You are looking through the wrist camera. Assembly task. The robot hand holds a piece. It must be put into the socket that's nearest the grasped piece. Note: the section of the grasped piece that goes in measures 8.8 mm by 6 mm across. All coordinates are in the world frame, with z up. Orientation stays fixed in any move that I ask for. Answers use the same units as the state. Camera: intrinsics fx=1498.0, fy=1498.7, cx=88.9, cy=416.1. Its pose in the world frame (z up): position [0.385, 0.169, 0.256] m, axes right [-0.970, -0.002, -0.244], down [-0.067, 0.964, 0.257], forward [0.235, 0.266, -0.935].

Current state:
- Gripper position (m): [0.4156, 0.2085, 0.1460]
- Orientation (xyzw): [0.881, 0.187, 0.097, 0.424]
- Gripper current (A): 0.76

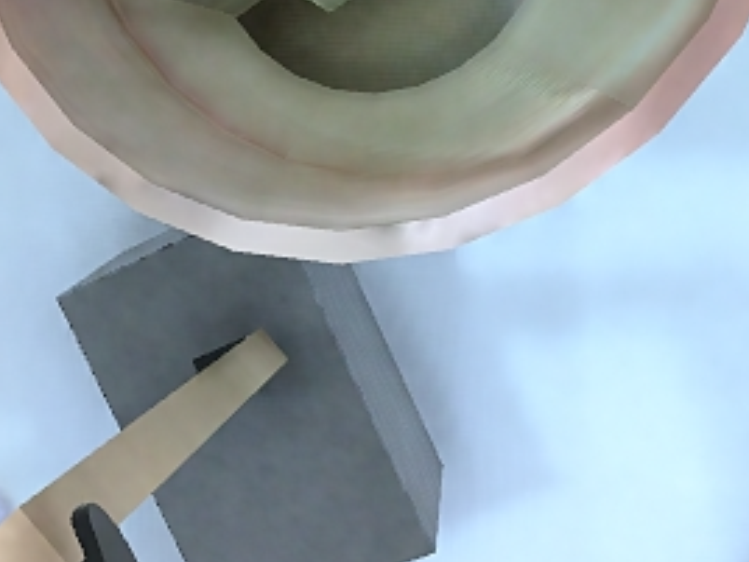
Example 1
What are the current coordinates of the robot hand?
[0.4156, 0.2085, 0.1460]
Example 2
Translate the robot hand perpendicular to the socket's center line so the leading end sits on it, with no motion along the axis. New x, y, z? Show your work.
Now at [0.4156, 0.2085, 0.1460]
Move by [0.0036, 0.0017, 0.0000]
x: 0.4156 + 0.0036 = 0.4192
y: 0.2085 + 0.0017 = 0.2102
z: 0.1460 + 0.0000 = 0.1460
Answer: [0.4192, 0.2102, 0.1460]
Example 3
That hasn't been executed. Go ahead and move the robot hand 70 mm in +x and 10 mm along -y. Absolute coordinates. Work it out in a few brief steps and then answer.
Now at [0.4156, 0.2085, 0.1460]
Move by [0.0700, -0.0100, 0.0000]
x: 0.4156 + 0.0700 = 0.4856
y: 0.2085 - 0.0100 = 0.1985
z: 0.1460 + 0.0000 = 0.1460
Answer: [0.4856, 0.1985, 0.1460]
